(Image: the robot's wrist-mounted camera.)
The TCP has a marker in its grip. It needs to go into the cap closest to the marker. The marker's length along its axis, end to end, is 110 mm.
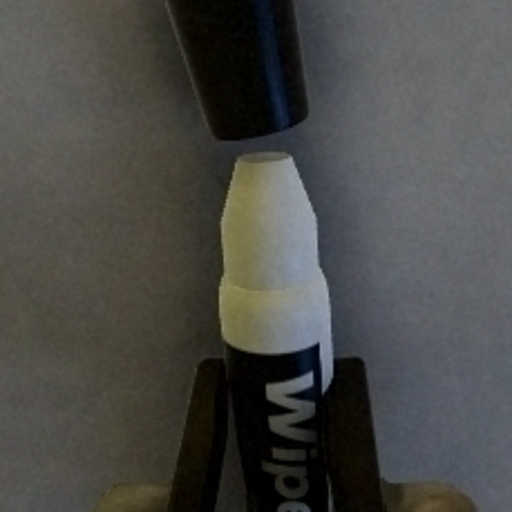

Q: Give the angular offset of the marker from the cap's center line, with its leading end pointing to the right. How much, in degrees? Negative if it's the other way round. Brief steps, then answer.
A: Leading end at (264, 157)
50 mm back along its center line: (283, 430)
If it were straight, that would be at (330, 408)
The difference has a component of 49.5 px to the left
At about 5.75 px/mm, that's 49.5 / 5.75 = 8.6 mm
Its rear end leans asin(8.6 / 50) = 10° that way, so its leading end points to the right
Answer: 10
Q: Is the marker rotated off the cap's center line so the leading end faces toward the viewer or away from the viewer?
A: Away
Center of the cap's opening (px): (260, 122)
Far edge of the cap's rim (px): (257, 112)
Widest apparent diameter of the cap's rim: 99 px
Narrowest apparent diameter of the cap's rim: 22 px
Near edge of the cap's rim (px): (263, 133)
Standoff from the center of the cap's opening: 5.1 mm
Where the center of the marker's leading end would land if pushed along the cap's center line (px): (256, 124)
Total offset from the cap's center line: 0.9 mm
